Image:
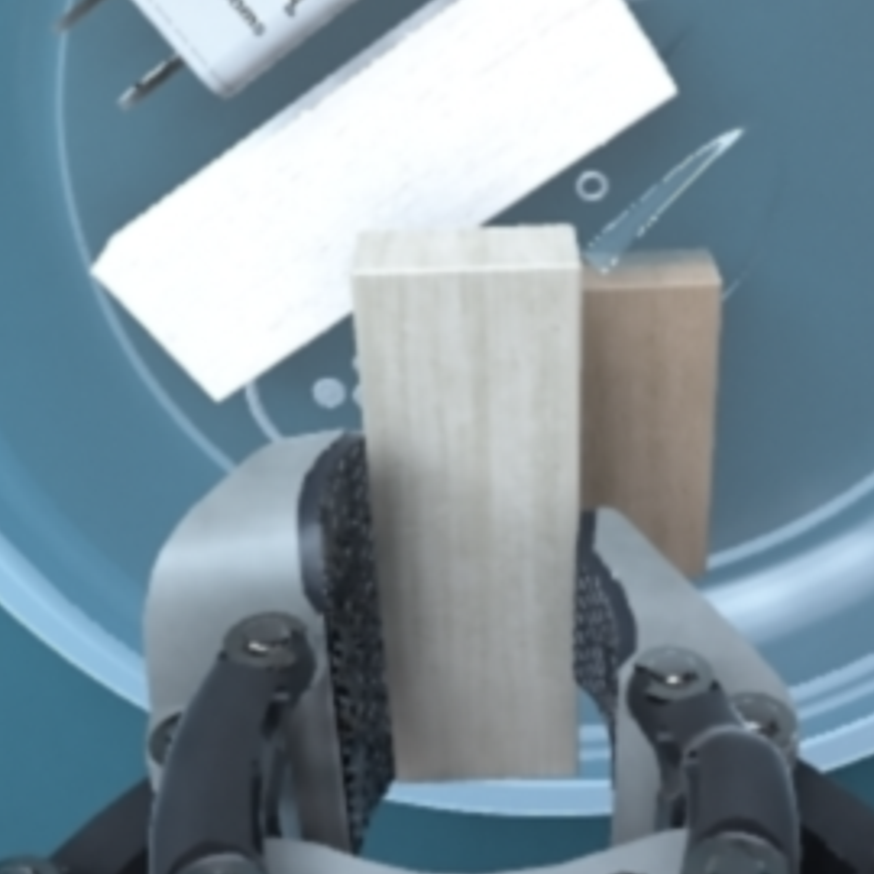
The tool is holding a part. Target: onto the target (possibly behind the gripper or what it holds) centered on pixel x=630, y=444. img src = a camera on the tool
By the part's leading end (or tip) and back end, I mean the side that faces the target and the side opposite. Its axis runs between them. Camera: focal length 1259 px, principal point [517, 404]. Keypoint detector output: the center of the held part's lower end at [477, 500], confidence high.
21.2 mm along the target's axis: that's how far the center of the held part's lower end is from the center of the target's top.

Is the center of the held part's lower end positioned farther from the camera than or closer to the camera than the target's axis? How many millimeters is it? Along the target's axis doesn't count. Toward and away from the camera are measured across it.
6.6 mm closer
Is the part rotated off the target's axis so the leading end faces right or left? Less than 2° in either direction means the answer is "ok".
ok
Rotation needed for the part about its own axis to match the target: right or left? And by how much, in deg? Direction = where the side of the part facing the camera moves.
0.6° left
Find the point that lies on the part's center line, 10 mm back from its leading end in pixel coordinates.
[477, 537]
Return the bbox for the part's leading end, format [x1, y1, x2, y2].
[357, 223, 573, 722]
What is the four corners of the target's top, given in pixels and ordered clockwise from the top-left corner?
[541, 287], [726, 279], [708, 580], [547, 588]
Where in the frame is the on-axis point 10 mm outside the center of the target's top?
[637, 476]
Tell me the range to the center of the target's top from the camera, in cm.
21.8 cm
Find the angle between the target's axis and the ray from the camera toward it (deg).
32.5
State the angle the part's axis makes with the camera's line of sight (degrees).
33.4
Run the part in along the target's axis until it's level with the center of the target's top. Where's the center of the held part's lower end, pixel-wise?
[475, 430]
